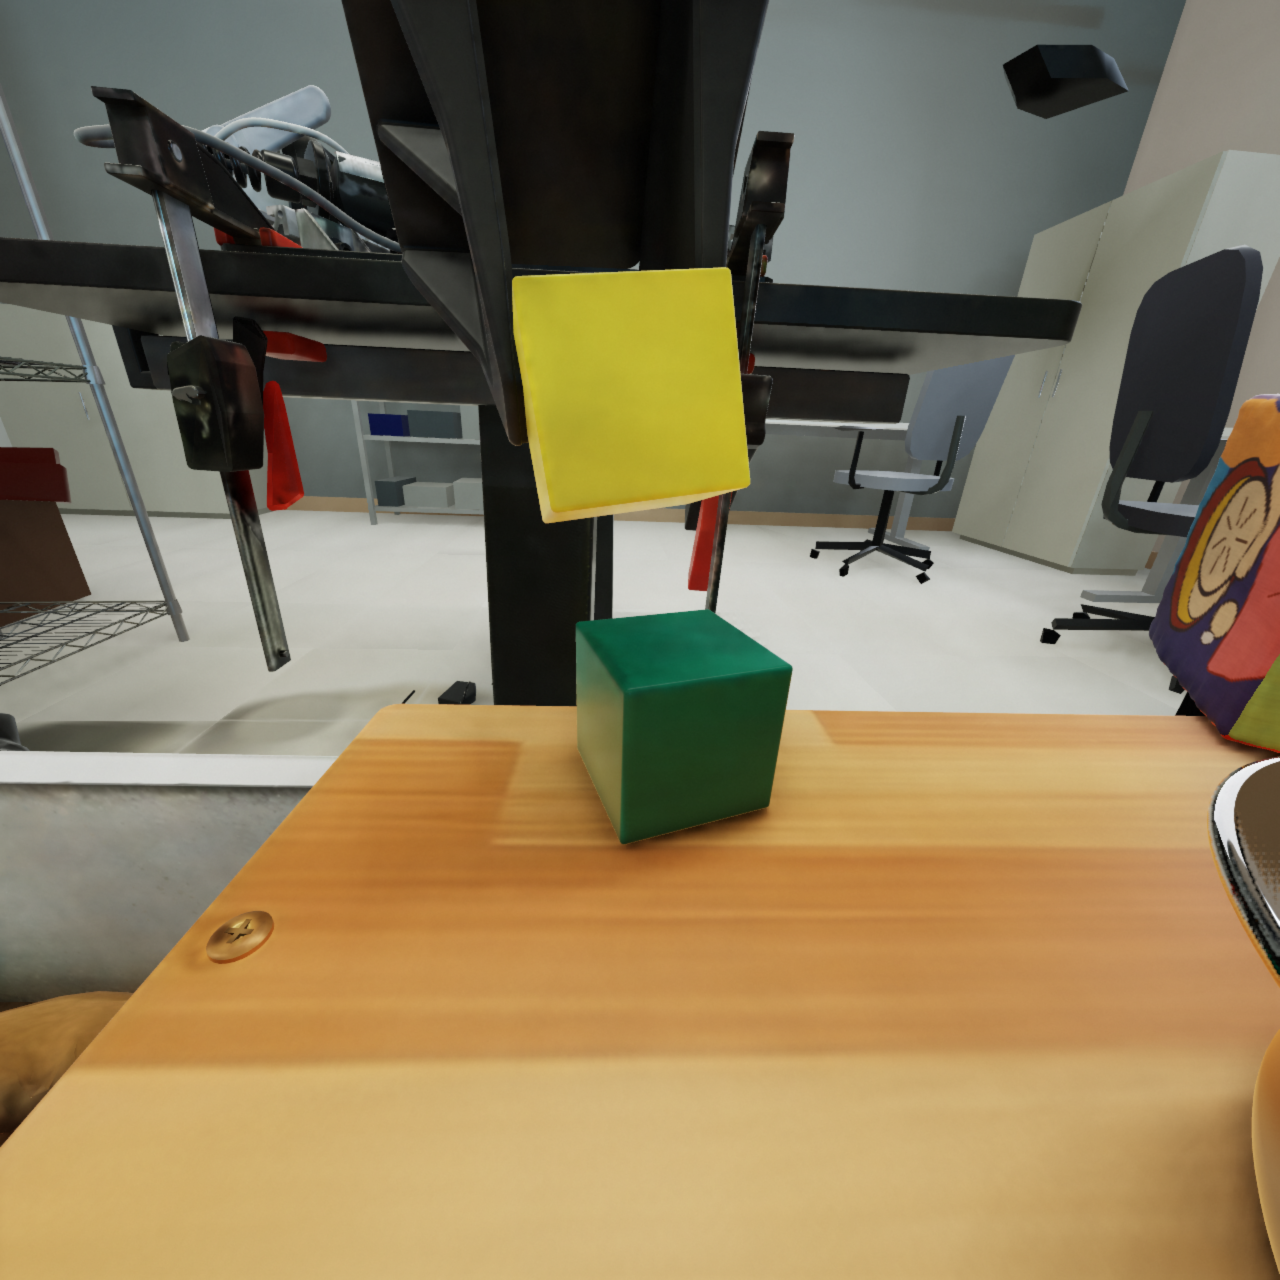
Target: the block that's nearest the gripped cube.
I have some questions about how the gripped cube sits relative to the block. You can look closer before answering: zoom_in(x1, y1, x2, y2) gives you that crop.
zoom_in(330, 180, 930, 780)
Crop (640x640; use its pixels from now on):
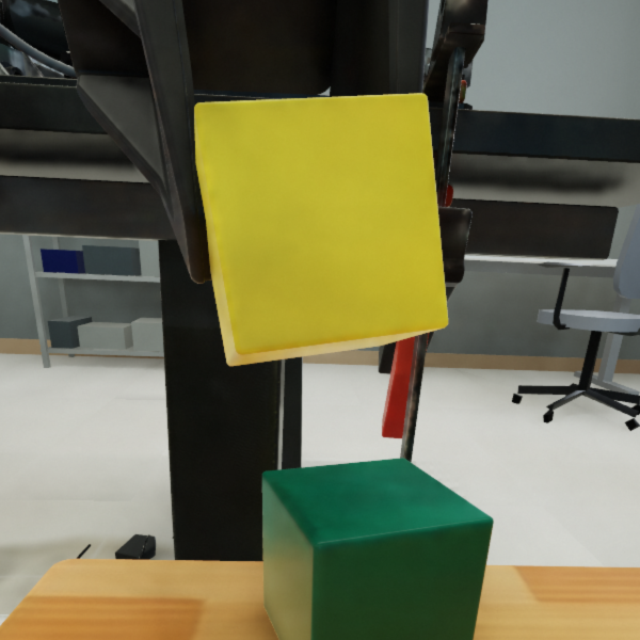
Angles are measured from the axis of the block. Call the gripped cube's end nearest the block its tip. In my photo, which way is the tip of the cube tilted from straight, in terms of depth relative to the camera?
Toward the camera
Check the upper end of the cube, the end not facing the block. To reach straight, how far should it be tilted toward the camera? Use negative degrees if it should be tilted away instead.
10.4°
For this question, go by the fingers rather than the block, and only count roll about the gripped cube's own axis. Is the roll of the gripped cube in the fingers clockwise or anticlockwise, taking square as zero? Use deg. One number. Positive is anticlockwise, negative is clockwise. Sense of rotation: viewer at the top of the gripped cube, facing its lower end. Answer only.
1.4
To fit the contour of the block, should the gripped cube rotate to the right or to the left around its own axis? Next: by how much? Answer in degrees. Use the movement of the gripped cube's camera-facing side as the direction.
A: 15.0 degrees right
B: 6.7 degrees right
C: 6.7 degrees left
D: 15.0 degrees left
B
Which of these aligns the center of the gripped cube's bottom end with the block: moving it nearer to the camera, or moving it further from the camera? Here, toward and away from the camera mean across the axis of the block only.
nearer
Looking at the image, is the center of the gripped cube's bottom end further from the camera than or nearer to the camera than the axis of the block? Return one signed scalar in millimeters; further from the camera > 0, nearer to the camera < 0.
5.2
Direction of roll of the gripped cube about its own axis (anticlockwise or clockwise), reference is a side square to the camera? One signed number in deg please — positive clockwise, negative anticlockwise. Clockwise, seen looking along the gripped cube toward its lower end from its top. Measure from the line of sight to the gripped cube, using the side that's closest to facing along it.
-12.8
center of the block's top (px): (369, 491)
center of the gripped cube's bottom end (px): (324, 349)
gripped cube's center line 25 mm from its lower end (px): (300, 178)
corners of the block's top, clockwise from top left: (260, 468), (406, 456), (497, 518), (313, 544)
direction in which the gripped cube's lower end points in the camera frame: [0.14, 0.97, 0.20]
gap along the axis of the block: 21.7 mm
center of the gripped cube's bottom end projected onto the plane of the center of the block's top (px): (319, 477)
